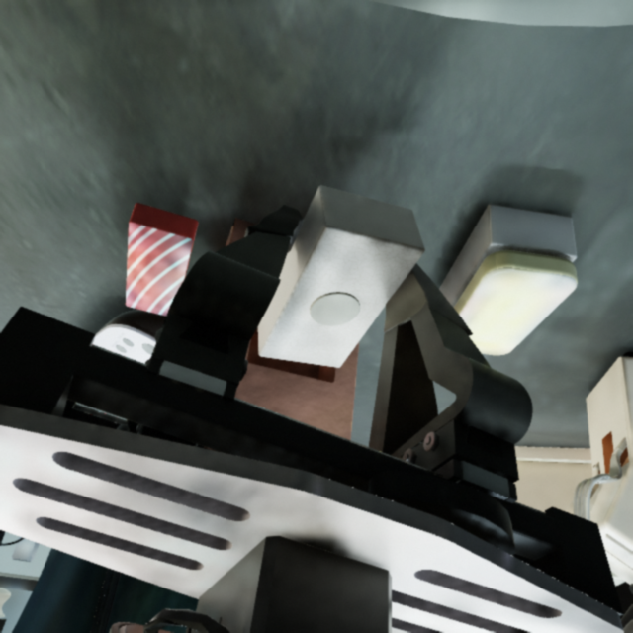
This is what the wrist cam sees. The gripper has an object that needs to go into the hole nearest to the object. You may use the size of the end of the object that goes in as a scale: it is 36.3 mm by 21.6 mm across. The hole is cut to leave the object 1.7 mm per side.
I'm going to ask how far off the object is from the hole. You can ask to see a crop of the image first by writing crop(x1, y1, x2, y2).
crop(150, 160, 460, 470)
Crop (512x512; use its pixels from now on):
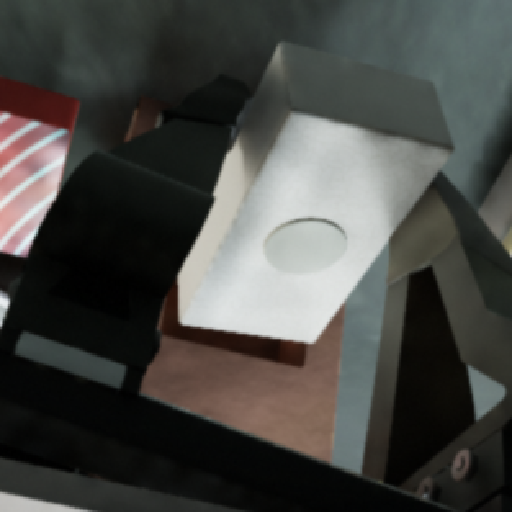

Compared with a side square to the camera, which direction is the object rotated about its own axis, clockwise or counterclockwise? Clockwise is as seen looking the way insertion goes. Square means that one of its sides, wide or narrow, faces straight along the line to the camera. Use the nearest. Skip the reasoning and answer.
counterclockwise

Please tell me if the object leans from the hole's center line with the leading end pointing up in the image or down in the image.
down

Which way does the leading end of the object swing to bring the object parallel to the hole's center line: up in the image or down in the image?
up

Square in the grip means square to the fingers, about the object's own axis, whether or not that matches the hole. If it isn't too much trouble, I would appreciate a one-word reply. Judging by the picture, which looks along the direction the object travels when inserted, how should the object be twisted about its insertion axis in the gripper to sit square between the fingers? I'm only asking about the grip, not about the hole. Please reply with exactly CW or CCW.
CW

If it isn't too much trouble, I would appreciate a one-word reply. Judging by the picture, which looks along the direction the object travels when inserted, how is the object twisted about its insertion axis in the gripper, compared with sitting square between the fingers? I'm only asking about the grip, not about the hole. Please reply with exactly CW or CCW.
CCW

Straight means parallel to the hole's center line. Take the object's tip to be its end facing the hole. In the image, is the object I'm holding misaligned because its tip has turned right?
No

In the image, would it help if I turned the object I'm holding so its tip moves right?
Yes

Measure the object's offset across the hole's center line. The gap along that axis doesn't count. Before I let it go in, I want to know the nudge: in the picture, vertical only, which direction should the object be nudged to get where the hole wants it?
Up

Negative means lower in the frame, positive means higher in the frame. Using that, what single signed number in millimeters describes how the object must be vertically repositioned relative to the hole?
+1.7 mm

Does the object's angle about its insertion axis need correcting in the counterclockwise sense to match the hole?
No.

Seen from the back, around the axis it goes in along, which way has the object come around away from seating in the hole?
Counterclockwise

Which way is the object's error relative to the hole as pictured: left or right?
Left
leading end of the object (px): [244, 301]
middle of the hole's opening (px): [239, 308]
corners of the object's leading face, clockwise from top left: [175, 257], [304, 279], [314, 345], [178, 326]
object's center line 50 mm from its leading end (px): [323, 168]
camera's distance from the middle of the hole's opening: 23.9 cm
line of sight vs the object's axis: 42.1 degrees
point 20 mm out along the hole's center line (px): [263, 279]

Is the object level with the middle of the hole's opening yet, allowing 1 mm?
no
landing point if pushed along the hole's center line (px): [234, 313]
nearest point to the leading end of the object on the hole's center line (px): [250, 295]
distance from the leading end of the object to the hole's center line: 2.2 mm
